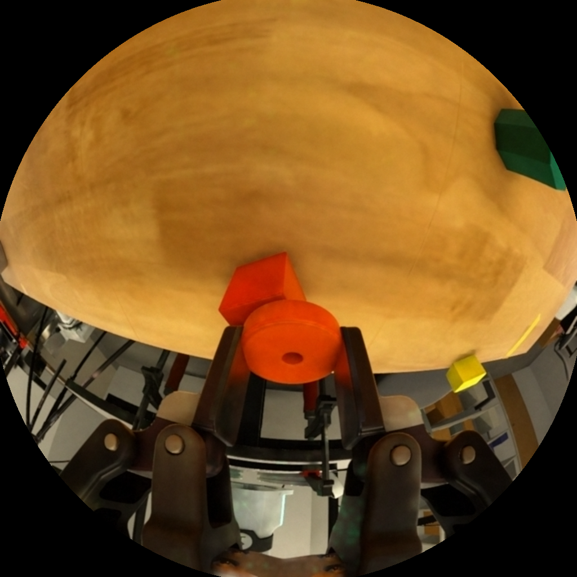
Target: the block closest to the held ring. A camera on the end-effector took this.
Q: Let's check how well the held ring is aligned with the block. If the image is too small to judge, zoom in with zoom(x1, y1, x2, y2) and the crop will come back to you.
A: zoom(180, 180, 420, 420)
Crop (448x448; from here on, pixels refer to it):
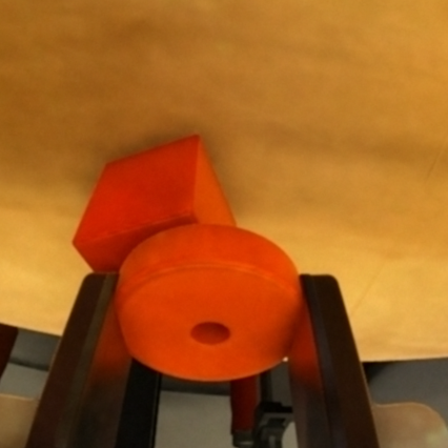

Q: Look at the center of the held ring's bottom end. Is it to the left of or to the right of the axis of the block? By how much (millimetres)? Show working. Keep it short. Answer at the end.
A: Leading end at [209, 294], block at [159, 280]
Gap along the axis ≈ 5.9 mm
Pushed straight on, it lands at [210, 273]
Its miss has a component of 49.4 px to the right
Scale that way ≈ 4.62 px/mm
Offset = 49.4 / 4.62 = 10.7 mm
Answer: 10.7 mm right

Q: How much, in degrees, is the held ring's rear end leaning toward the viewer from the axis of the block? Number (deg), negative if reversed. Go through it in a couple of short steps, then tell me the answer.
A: If it were straight, the held ring would be seen about 51° from end-on
It's seen about 48° from end-on
Its rear end leans 51 - 48 = 3° toward the viewer, so its leading end points away from the viewer
Answer: +3

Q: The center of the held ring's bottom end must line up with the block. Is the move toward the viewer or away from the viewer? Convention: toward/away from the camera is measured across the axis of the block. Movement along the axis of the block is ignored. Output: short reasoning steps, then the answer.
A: Leading end at [209, 294], block at [159, 280]
Gap along the axis ≈ 5.9 mm
Pushed straight on, it lands at [210, 273]
Its miss has a component of 12.9 px toward the viewer
Scale that way ≈ 3.04 px/mm
Offset = 12.9 / 3.04 = 4.2 mm
Answer: away

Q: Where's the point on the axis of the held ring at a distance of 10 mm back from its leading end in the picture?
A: [207, 333]

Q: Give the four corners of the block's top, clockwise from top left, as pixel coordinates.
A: [67, 242], [191, 209], [242, 311], [138, 329]

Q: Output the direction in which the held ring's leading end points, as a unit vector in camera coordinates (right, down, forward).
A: [0.04, -0.56, 0.83]
